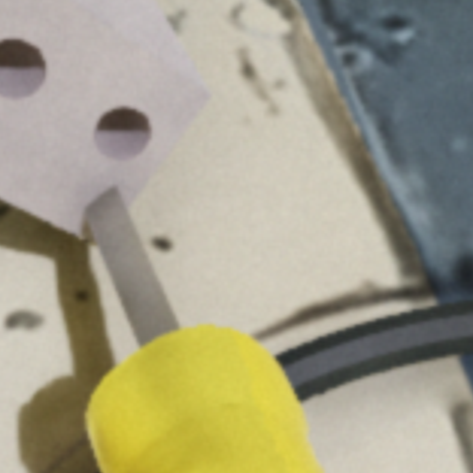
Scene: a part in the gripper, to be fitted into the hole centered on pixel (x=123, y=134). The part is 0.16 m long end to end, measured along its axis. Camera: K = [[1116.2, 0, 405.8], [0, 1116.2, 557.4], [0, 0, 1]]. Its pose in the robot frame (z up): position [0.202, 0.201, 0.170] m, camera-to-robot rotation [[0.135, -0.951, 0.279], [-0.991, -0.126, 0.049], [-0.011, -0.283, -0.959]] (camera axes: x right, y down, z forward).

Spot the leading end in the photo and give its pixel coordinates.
(99, 198)
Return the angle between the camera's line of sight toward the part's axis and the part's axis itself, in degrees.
34
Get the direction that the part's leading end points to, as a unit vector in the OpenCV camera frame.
[-0.39, -0.74, 0.55]
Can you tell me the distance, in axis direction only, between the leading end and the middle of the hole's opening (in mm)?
0.3
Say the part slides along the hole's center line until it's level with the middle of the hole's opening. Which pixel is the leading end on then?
(99, 196)
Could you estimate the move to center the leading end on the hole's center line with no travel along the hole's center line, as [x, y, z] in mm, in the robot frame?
[5.9, -4.4, 7.8]
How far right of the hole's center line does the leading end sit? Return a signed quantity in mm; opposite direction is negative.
-7.2
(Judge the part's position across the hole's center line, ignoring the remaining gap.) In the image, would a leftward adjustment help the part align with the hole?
No
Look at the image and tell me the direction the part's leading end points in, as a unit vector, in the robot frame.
[0.80, 0.51, -0.31]
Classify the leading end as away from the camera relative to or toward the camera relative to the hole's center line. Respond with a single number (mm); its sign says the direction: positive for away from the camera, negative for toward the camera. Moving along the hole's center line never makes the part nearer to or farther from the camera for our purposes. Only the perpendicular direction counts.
7.9
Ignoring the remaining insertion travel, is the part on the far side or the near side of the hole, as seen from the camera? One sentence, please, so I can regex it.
It is on the far side.
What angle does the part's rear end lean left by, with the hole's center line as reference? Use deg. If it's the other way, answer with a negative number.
1
